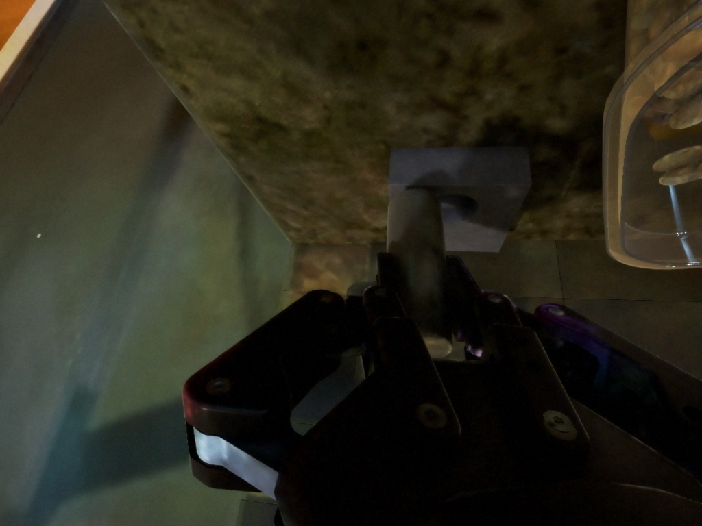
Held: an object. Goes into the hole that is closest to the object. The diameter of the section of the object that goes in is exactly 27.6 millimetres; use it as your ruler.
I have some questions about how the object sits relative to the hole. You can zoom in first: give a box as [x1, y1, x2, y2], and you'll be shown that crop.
[300, 130, 560, 390]
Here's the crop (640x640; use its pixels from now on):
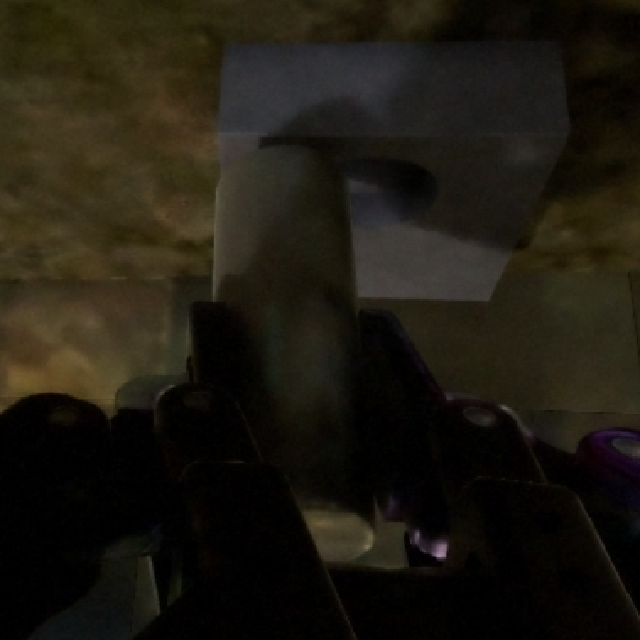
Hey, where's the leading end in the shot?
[282, 190]
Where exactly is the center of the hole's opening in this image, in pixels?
[370, 194]
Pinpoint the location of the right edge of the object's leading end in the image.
[349, 187]
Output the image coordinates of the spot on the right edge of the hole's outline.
[439, 193]
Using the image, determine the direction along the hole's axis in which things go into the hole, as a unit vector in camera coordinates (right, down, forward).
[0.10, -0.91, 0.40]
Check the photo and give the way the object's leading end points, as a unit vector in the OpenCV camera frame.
[0.08, -0.82, 0.57]
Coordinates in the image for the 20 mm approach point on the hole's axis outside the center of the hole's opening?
[370, 271]
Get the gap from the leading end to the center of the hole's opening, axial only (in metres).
0.0119 m
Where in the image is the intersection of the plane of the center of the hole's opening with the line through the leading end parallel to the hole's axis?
[283, 144]
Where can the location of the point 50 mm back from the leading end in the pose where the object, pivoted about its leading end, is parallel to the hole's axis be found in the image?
[272, 415]
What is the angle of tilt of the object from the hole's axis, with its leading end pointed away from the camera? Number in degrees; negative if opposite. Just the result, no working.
11
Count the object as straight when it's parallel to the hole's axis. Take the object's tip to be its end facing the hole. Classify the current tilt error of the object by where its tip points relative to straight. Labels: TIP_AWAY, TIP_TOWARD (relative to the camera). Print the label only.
TIP_AWAY
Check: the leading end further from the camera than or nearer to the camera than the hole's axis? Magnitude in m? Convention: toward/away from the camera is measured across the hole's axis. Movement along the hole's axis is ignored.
Nearer, 0.0206 m
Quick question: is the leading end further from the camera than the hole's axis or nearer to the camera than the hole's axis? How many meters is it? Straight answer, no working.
Nearer, 0.0206 m
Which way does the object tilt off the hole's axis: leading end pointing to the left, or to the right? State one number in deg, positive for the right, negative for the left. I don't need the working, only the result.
-3
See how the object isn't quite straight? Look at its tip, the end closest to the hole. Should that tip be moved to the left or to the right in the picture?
Right
